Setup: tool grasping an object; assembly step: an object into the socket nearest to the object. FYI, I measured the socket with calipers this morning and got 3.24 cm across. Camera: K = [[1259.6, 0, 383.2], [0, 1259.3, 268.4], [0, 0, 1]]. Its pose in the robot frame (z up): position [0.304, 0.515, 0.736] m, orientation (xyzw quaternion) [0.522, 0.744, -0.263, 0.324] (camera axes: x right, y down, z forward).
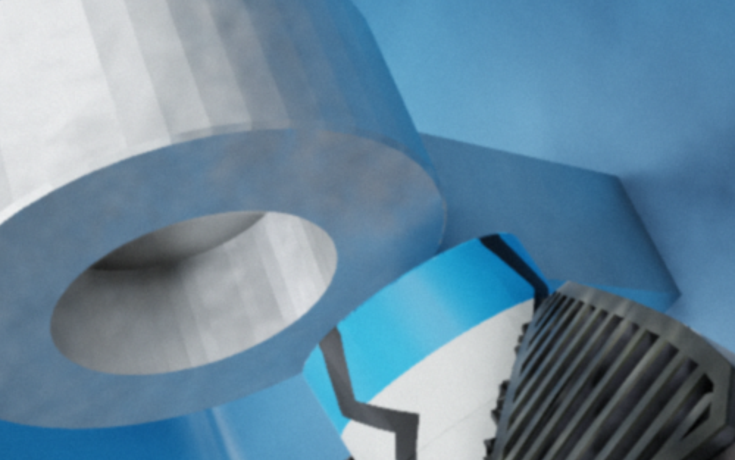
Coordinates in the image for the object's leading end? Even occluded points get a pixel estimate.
(410, 307)

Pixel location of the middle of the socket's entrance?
(198, 299)

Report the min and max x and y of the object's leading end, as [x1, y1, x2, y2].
[301, 230, 516, 380]

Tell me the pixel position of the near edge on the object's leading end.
(412, 268)

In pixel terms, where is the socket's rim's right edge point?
(335, 248)

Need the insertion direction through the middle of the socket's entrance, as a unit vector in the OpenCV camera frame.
[-0.34, -0.82, 0.46]

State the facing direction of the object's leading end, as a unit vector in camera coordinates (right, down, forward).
[-0.53, -0.80, 0.27]

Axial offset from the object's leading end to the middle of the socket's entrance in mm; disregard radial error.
11 mm

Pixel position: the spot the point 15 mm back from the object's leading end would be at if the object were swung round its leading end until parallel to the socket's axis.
(462, 432)

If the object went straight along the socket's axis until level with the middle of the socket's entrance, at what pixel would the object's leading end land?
(374, 222)

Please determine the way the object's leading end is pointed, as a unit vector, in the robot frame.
[-0.58, -0.77, 0.27]

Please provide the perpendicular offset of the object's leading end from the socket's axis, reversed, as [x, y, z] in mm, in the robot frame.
[13.0, -9.7, 13.9]

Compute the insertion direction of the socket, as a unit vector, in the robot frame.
[-0.60, -0.80, 0.00]

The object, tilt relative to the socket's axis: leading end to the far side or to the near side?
Near side

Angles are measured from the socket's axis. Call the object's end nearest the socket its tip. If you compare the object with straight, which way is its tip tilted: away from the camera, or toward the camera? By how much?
Toward the camera, 11 degrees

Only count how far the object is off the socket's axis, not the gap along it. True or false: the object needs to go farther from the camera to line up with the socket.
True

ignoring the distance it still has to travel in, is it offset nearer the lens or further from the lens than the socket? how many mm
nearer the lens, 3 mm

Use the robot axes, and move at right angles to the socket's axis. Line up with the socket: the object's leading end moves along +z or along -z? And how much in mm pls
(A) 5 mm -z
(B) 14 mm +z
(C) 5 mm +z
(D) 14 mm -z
B

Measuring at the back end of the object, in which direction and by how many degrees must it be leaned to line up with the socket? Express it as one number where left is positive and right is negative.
+12°
